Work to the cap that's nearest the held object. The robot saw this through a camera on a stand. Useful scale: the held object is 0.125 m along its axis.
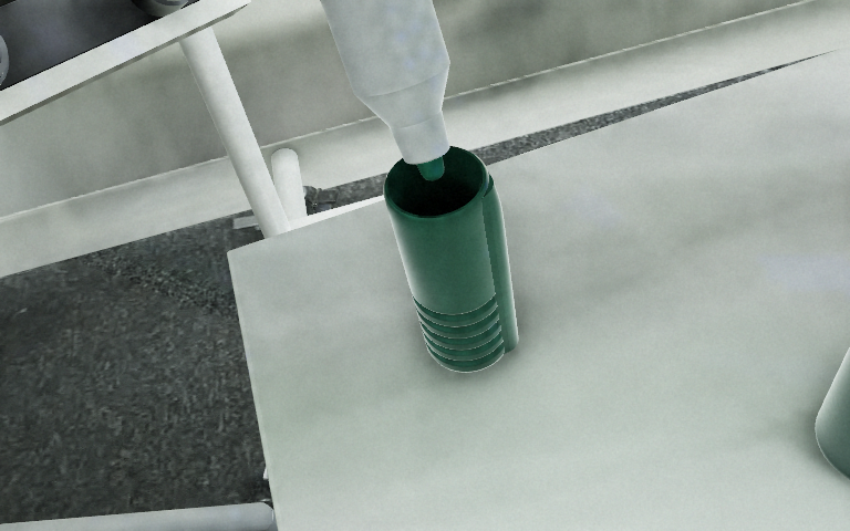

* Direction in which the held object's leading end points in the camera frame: [0.30, 0.85, 0.44]
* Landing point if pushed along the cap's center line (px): (435, 181)
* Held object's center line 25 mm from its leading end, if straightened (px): (409, 35)

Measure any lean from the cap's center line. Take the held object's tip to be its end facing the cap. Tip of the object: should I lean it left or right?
Left.

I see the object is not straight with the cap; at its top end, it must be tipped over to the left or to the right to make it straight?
It must be tipped to the right.
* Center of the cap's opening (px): (435, 181)
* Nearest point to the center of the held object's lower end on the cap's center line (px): (434, 178)

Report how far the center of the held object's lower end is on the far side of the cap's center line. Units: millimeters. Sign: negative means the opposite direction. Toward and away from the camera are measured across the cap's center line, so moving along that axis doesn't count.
-0.2

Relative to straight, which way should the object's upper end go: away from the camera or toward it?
Its upper end should go toward the camera.
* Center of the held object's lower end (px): (435, 178)
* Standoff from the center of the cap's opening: 0.6 mm
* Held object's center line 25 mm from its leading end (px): (381, 13)
